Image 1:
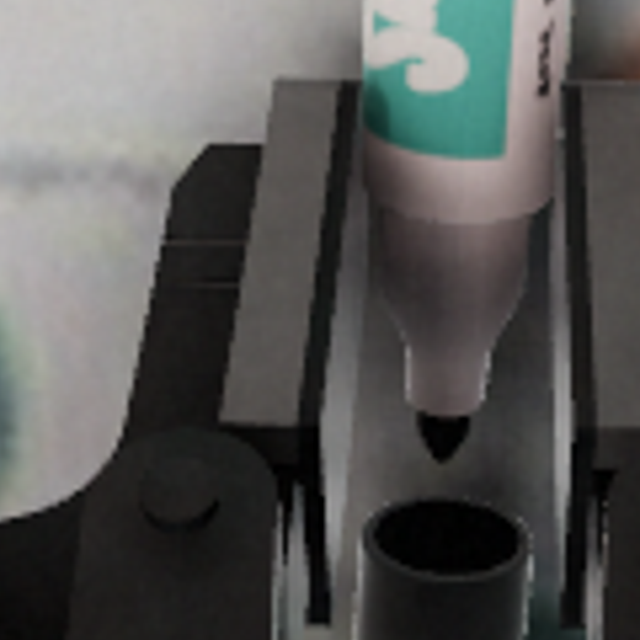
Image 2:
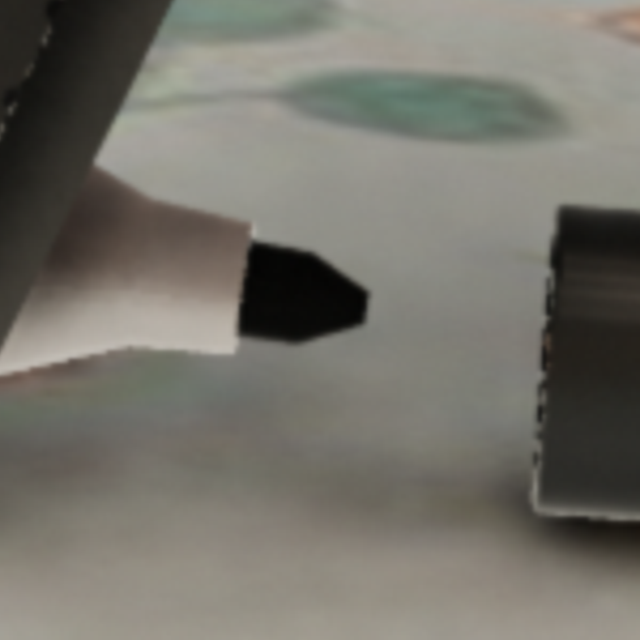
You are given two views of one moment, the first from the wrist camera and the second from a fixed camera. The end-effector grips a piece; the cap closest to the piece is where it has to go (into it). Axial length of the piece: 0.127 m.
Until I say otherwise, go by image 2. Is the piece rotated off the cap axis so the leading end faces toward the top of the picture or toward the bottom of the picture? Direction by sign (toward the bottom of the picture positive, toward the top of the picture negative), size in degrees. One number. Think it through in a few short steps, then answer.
Leading end at (367, 308)
10 mm back along its center line: (161, 275)
If it were straight, that would be at (160, 292)
The difference has a component of 17.1 px toward the top of the picture
At about 20.74 px/mm, that's 17.1 / 20.74 = 0.8 mm
Its back end leans asin(0.8 / 10) = 5° that way, so its leading end points toward the bottom of the picture
Answer: 5
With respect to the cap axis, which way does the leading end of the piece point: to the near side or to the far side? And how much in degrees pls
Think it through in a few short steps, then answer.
If it were straight, the piece would be seen about 92° from end-on
It's seen about 90° from end-on
Its back end leans 92 - 90 = 2° to the near side, so its leading end points to the far side
Answer: 2 deg to the far side
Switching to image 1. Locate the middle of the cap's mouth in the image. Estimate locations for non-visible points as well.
(447, 536)
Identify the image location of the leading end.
(441, 457)
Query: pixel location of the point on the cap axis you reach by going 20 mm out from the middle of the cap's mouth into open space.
(462, 327)
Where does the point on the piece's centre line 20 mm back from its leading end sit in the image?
(454, 250)
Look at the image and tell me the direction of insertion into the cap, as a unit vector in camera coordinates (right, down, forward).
[-0.08, 0.95, 0.29]
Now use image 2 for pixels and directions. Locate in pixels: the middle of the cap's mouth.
(544, 358)
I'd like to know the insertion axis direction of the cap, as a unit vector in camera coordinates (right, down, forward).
[1.00, 0.08, 0.05]
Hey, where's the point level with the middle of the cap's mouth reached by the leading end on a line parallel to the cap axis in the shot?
(547, 322)
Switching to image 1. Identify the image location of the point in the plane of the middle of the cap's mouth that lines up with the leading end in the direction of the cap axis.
(435, 548)
